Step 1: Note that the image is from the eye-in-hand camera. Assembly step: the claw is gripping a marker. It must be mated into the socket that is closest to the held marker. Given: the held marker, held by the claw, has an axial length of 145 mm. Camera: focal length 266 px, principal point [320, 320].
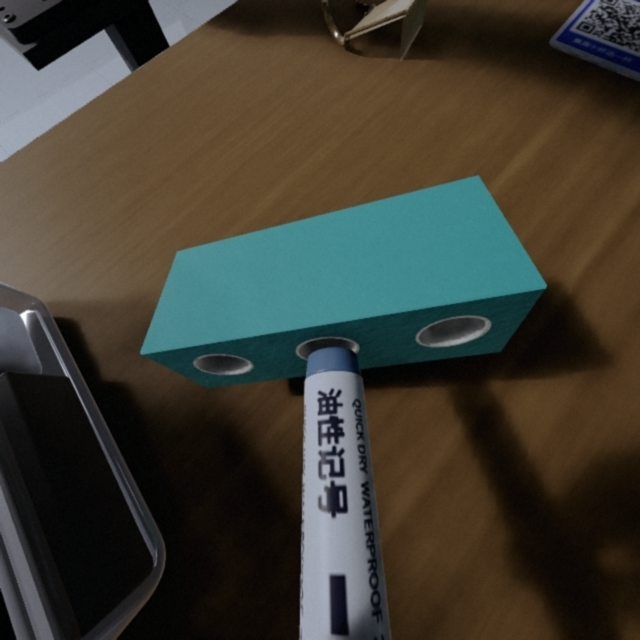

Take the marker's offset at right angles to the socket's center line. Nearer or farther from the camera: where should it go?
farther
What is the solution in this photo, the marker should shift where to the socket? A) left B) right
A
